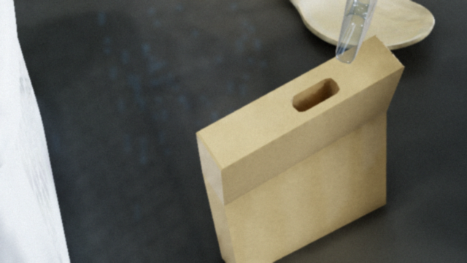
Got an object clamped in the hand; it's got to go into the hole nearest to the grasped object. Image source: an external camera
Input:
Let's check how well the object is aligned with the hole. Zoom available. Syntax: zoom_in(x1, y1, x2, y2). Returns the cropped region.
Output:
zoom_in(240, 0, 420, 180)
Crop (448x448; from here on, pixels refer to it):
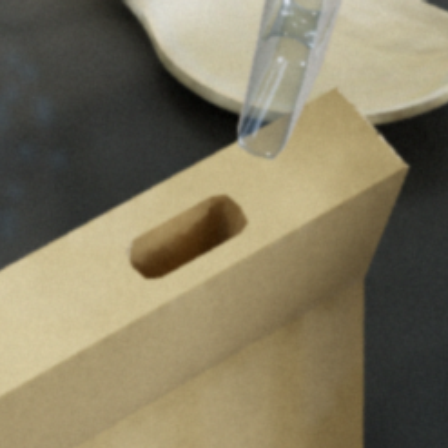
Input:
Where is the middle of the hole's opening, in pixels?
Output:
(186, 236)
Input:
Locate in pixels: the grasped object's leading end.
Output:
(277, 106)
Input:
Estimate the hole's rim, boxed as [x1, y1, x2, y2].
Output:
[126, 195, 246, 278]
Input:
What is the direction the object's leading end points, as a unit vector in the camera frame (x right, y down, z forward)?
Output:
[0.05, 0.33, 0.94]
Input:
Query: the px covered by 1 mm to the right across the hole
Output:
7.7
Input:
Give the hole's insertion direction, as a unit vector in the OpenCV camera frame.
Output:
[0.02, 0.46, 0.89]
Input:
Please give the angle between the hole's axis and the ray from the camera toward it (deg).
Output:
31
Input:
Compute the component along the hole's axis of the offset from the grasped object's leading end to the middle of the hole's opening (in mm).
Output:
20.2
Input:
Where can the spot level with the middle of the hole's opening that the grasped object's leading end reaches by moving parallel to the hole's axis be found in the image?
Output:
(254, 195)
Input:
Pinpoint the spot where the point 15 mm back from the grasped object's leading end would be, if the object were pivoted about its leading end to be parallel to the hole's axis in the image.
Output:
(297, 28)
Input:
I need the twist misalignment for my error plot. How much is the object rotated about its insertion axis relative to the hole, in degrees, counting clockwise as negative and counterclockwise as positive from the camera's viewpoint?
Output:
33°
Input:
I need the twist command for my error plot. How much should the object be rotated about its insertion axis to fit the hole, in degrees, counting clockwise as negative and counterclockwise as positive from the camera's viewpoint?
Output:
-33°
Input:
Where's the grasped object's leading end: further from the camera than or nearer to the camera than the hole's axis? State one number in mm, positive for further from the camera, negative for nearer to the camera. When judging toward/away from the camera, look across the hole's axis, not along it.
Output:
8.3
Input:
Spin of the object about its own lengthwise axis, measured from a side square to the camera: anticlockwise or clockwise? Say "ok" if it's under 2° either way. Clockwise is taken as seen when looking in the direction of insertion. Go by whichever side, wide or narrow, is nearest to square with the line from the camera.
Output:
Clockwise
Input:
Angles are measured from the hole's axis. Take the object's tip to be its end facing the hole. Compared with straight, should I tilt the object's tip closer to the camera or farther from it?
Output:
Closer to the camera.
